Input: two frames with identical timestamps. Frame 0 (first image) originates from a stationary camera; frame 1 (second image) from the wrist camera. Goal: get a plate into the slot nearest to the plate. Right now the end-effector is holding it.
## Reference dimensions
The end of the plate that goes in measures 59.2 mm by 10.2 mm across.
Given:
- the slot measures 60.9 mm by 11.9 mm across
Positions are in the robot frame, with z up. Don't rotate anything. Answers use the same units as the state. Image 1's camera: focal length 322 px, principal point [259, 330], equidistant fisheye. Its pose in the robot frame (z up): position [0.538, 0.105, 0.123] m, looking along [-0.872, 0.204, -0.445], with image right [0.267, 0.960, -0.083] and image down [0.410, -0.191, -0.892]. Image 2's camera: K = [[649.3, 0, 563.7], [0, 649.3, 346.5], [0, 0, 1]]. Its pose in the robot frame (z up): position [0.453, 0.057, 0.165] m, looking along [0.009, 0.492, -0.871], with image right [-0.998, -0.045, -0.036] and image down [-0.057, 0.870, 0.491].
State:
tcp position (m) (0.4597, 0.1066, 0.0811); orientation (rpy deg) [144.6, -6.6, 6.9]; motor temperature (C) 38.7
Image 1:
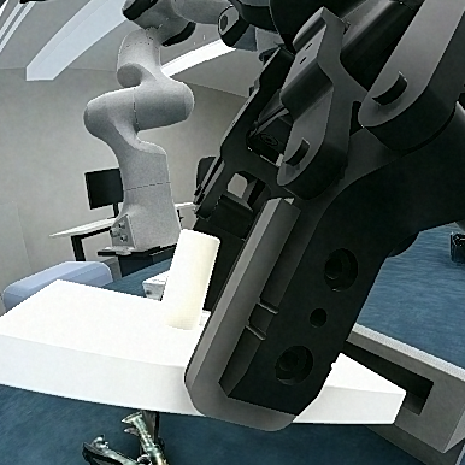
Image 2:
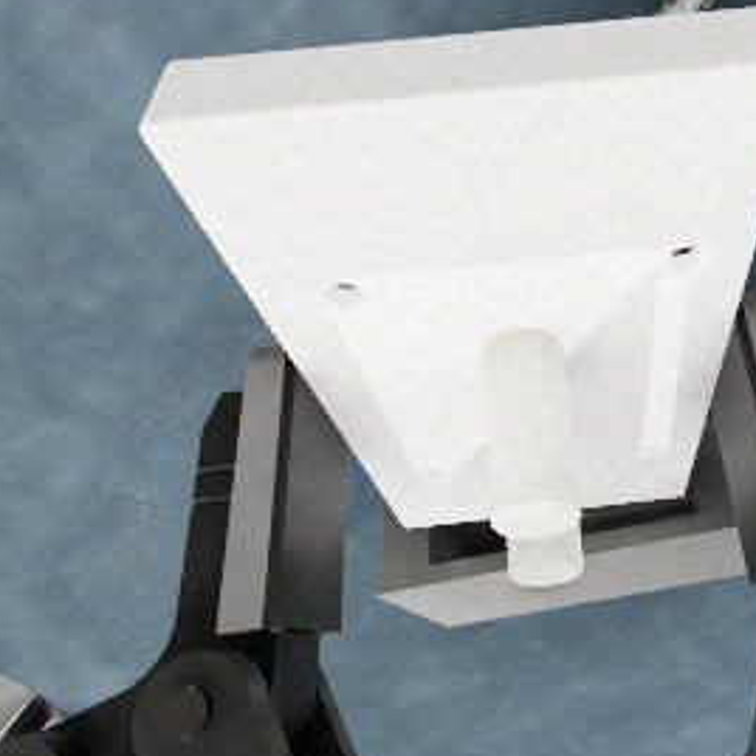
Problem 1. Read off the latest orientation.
[144.6, -6.6, 6.9]
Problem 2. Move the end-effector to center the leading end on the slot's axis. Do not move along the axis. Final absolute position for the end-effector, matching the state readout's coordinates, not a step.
(0.4590, 0.1077, 0.0836)
